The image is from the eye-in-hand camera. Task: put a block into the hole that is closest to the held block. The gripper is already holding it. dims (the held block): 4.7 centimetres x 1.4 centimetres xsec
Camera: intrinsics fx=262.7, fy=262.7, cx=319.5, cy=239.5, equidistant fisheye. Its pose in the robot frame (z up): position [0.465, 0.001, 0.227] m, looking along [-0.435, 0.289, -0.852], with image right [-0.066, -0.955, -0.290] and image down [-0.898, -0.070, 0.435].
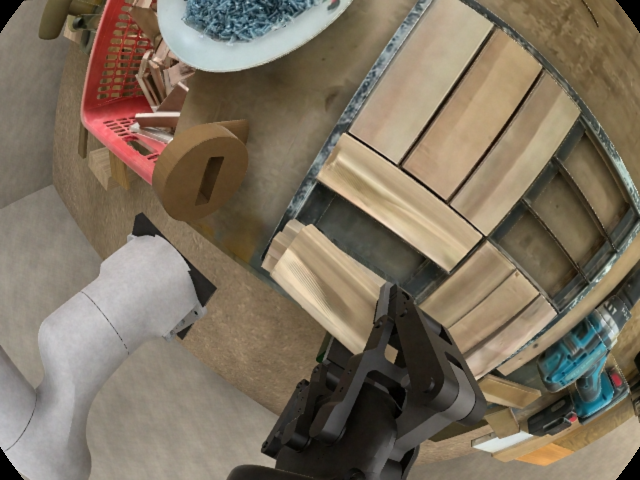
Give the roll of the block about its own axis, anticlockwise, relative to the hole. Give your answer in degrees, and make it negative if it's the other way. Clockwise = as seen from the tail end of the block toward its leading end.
-4
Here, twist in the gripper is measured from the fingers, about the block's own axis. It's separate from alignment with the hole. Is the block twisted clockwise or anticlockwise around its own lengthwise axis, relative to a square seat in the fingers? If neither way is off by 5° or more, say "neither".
neither
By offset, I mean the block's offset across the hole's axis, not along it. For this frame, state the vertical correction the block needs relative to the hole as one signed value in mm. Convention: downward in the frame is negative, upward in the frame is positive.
-7.5 mm
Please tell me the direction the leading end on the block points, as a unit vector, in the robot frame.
[0.59, 0.78, -0.21]
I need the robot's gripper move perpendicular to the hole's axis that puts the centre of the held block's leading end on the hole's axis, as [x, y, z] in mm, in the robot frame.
[-6.3, 5.0, 2.0]
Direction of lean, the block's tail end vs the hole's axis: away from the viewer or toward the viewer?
Away
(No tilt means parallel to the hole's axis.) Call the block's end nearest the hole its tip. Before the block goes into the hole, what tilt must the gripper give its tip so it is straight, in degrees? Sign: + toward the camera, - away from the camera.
-4°
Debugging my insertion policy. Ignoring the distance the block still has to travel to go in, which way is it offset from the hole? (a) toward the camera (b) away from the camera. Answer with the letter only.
a
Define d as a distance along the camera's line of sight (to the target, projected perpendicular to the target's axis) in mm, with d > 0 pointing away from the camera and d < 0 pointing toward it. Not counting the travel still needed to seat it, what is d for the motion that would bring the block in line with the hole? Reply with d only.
3.6
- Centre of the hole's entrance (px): [208, 181]
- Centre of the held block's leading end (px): [289, 250]
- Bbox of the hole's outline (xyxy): [194, 156, 224, 206]
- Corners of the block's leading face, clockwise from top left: [301, 227], [312, 223], [279, 268], [268, 275]
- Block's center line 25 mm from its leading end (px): [315, 275]
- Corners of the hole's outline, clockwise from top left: [209, 157], [224, 156], [208, 203], [194, 206]
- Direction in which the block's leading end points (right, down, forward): [-0.72, -0.67, 0.15]
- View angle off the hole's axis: 51°
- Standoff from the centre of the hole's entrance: 92.9 mm
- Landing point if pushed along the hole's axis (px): [213, 173]
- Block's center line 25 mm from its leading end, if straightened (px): [315, 275]
